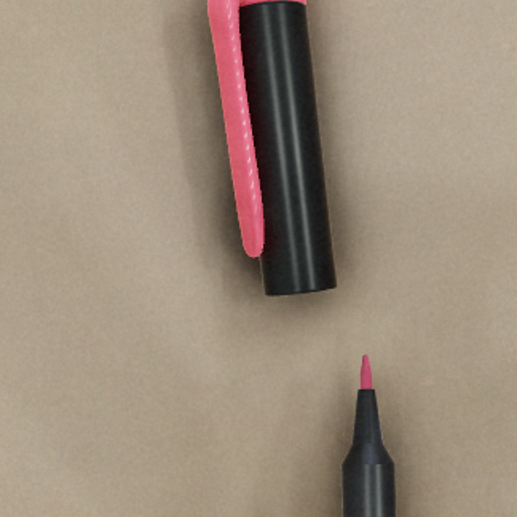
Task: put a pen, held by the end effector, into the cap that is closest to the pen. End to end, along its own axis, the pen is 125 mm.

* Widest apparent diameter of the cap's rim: 59 px
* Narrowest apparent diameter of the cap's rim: 4 px
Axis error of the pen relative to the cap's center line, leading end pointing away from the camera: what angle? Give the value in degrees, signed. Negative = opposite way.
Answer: 12
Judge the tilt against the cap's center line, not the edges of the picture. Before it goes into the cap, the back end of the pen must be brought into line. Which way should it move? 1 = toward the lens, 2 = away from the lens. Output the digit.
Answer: 2
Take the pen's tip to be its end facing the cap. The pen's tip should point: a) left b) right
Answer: a
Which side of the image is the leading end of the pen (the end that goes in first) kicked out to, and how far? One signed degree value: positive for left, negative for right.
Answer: -5°
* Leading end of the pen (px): [365, 354]
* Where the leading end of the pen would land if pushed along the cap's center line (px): [359, 284]
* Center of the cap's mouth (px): [301, 291]
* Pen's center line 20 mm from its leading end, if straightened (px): [377, 483]
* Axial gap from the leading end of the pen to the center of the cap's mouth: 9.9 mm
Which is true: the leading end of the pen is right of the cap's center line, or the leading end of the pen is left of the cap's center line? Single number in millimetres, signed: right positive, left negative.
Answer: 8.6
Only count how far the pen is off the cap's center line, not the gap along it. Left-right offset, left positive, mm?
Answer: -8.6 mm
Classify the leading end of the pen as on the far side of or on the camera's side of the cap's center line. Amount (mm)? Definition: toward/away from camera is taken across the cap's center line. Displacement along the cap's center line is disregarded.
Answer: Unclear from this view: probably between 5.0 mm to the camera's side and 10.0 mm to the far side. I'd look again from closer, or from another side.
